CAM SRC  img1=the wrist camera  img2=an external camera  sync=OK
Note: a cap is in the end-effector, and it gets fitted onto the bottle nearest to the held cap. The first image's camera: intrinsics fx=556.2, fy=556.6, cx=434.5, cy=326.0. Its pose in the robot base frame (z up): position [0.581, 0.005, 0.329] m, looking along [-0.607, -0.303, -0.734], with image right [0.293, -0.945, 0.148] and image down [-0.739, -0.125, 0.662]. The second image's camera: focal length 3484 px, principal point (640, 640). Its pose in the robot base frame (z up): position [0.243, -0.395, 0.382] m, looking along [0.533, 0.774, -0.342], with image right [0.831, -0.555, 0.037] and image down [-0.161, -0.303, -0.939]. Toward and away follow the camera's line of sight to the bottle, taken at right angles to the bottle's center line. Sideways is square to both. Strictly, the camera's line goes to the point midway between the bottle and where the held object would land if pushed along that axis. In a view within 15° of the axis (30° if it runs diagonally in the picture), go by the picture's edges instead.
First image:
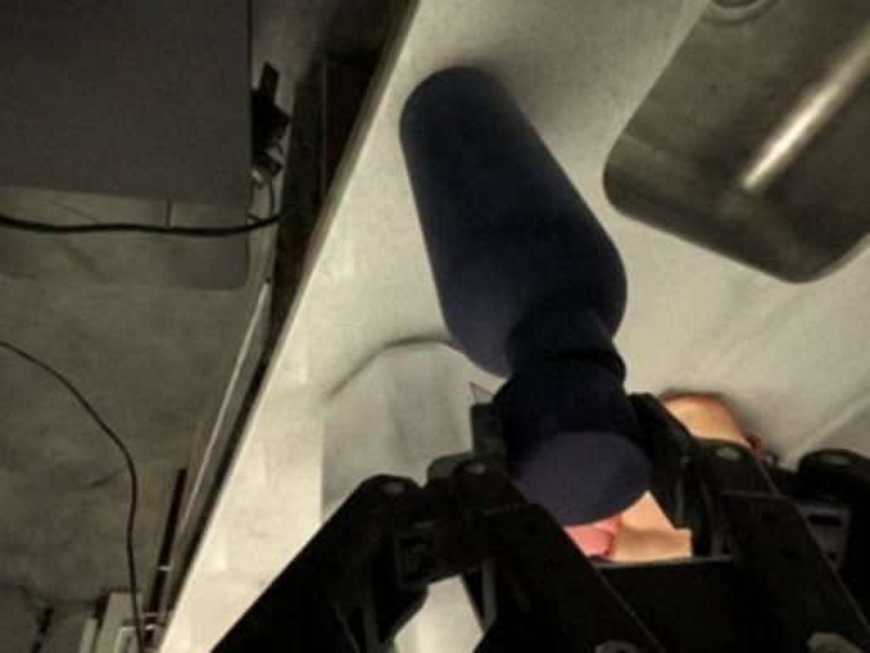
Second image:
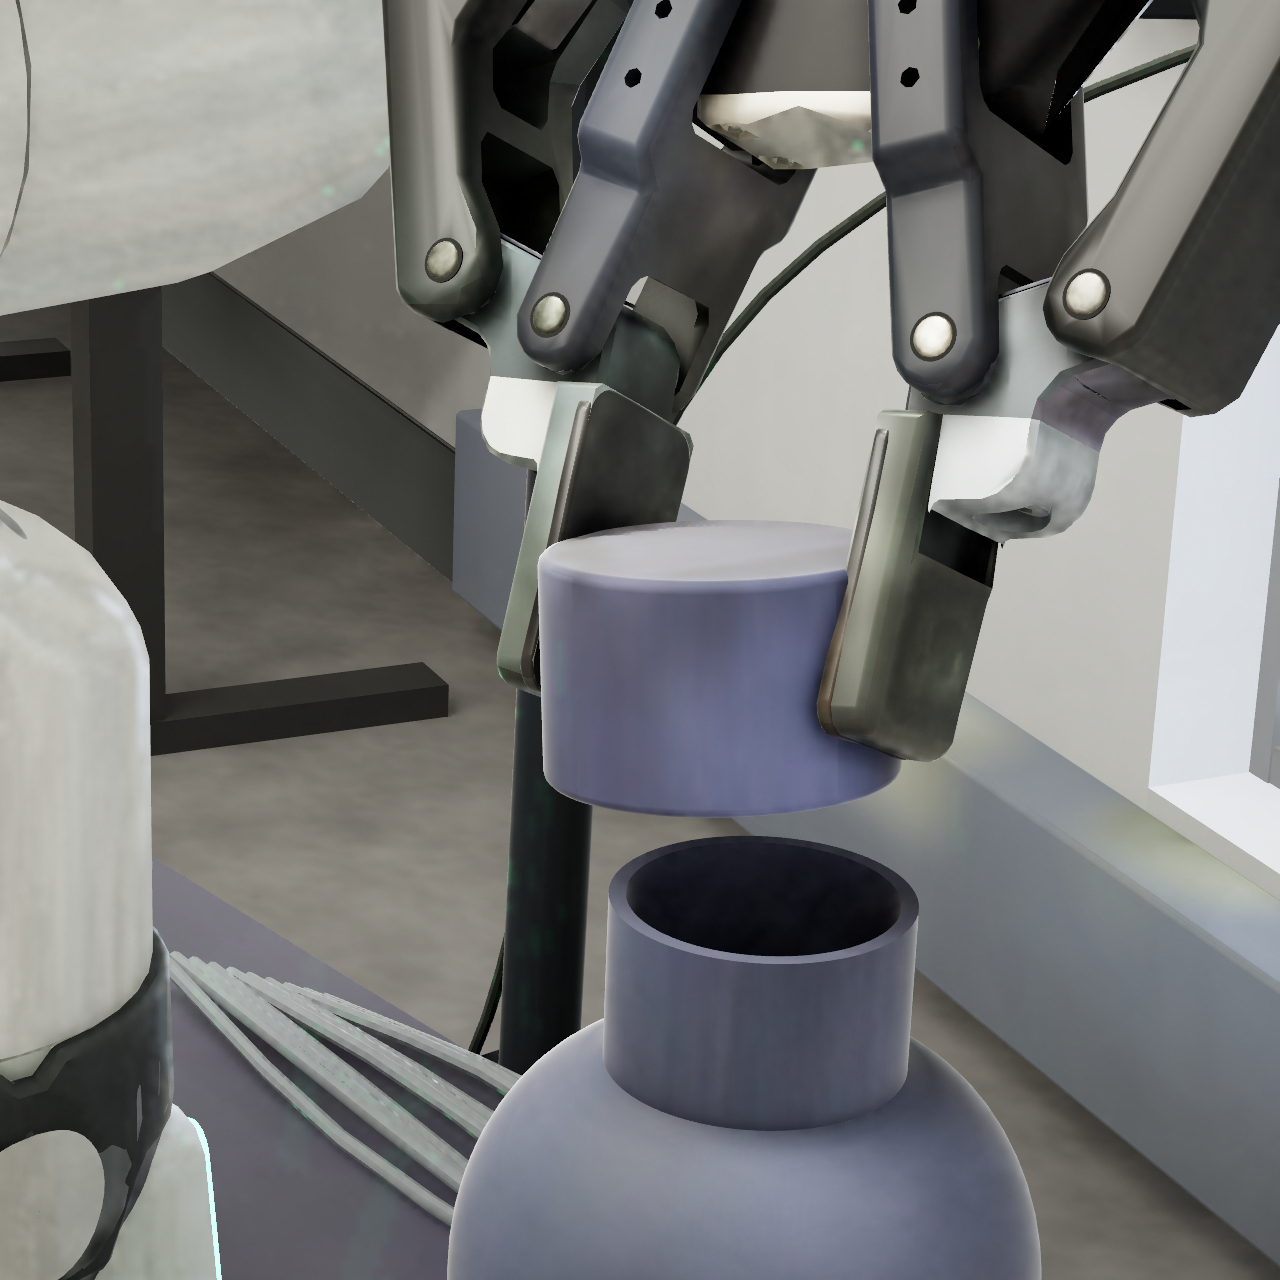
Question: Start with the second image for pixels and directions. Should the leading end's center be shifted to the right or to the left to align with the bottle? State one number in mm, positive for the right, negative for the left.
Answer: 6
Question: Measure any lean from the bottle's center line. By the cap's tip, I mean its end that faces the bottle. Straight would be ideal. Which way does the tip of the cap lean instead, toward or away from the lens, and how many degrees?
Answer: Toward the lens, 8°
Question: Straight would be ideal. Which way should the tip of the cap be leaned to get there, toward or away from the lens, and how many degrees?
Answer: Away from the lens, 8°
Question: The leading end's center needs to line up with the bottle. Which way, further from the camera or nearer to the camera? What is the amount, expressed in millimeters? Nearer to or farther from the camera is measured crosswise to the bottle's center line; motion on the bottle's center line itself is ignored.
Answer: nearer, 9 mm
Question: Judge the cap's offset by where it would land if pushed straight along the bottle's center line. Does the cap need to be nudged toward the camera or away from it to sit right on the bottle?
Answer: Toward it
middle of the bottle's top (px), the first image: (572, 386)
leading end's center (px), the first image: (556, 410)
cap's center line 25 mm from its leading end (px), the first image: (573, 477)
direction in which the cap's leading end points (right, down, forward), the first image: [-0.01, -0.61, 0.79]
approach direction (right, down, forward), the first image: [-0.15, -0.66, 0.73]
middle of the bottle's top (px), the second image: (763, 897)
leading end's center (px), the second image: (722, 775)
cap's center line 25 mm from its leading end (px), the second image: (718, 567)
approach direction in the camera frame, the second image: [-0.04, 0.94, 0.34]
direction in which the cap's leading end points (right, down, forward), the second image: [0.02, 0.98, 0.20]
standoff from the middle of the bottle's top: 12 mm
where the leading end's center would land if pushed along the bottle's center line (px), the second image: (718, 865)
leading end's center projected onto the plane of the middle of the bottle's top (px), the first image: (545, 382)
